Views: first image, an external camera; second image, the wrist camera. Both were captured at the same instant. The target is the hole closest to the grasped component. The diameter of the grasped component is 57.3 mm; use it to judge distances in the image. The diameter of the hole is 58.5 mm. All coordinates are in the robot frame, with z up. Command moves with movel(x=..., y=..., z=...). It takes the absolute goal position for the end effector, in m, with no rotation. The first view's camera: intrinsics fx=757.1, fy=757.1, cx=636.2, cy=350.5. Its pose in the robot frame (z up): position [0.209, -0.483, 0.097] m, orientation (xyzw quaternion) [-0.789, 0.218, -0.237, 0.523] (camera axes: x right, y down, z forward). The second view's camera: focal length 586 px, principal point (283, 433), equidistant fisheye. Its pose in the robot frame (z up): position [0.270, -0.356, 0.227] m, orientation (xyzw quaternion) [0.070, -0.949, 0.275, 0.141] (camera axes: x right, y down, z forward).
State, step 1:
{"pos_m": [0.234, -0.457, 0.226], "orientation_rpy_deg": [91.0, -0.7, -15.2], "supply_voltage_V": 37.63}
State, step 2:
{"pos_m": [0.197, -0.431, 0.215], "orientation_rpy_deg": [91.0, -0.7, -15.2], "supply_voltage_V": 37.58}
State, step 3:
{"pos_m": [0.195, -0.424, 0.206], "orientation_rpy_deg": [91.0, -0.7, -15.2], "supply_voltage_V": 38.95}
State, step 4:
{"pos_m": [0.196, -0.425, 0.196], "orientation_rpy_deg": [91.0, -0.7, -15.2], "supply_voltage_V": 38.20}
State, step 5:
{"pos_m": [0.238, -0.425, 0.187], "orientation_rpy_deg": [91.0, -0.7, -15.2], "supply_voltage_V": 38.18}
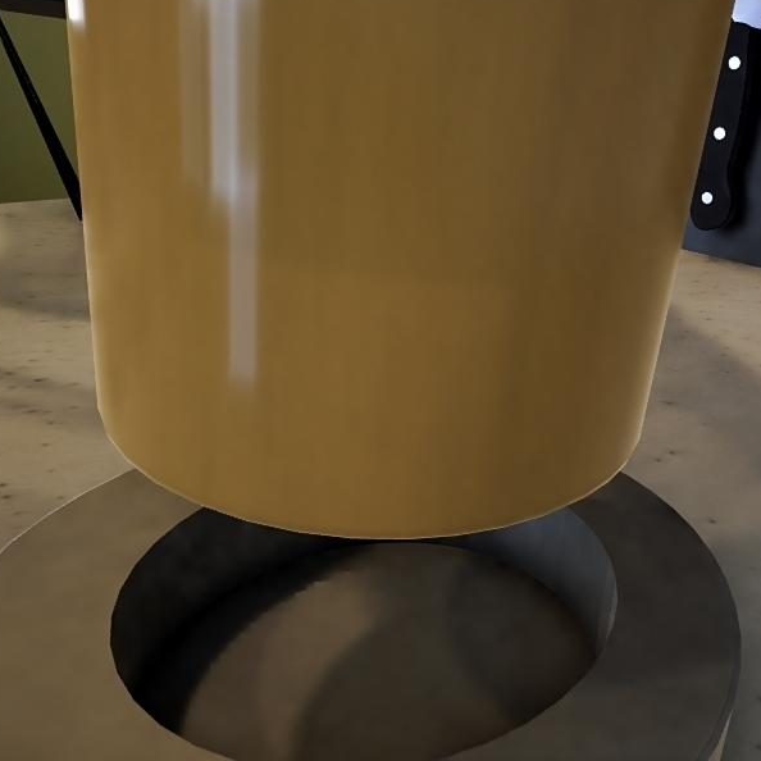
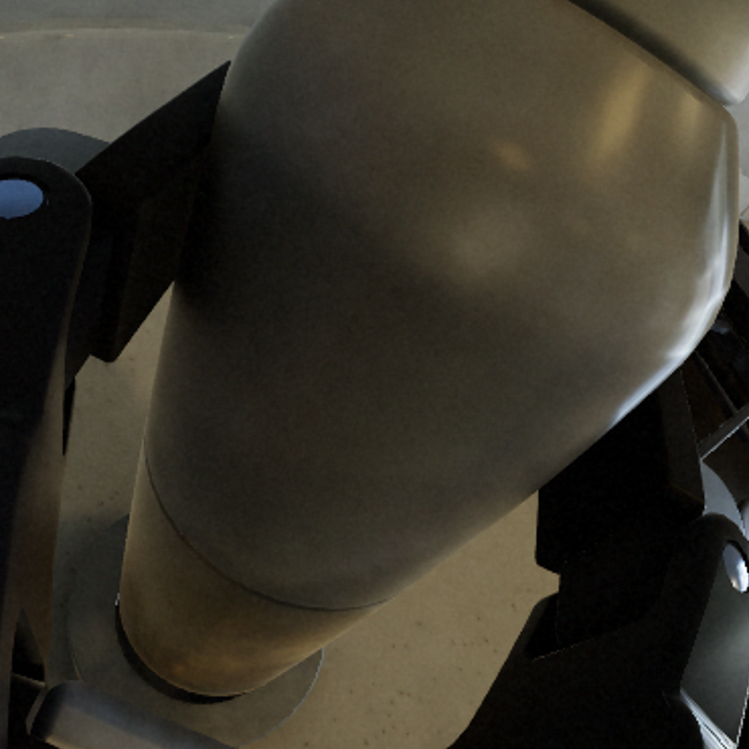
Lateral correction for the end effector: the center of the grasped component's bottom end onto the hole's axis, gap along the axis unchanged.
movel(x=0.238, y=-0.426, z=0.187)
